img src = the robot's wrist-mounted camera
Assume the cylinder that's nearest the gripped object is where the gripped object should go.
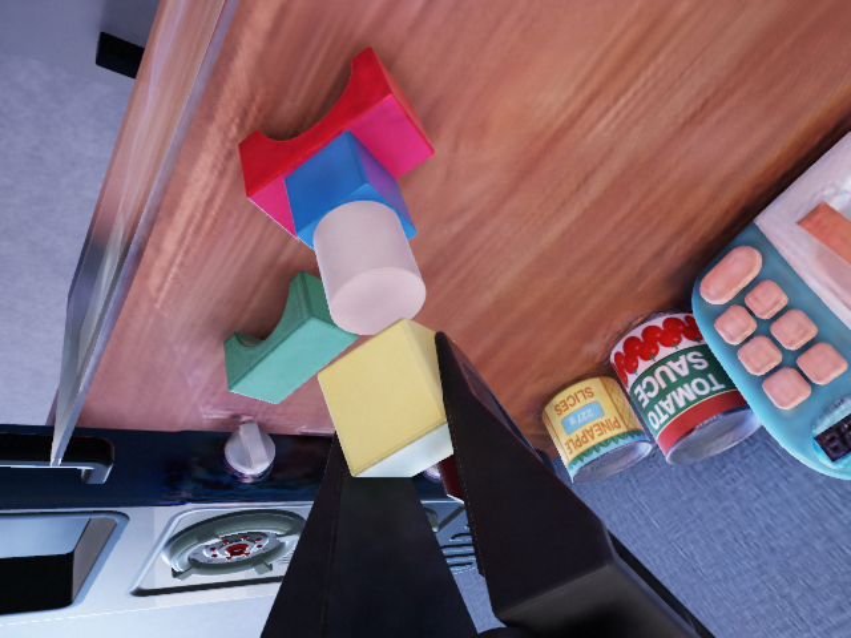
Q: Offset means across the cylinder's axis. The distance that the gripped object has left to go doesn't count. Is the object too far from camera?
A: No
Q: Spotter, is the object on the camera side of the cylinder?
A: Yes
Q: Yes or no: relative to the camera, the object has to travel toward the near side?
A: No
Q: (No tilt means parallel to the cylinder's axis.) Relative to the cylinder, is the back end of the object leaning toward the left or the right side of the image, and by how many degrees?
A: Toward the right side, 5 degrees
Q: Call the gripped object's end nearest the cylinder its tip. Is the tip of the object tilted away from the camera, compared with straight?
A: No
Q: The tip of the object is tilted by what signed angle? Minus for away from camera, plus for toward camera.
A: +11°
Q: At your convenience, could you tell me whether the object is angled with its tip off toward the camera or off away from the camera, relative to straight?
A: Toward
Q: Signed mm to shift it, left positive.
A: -2 mm
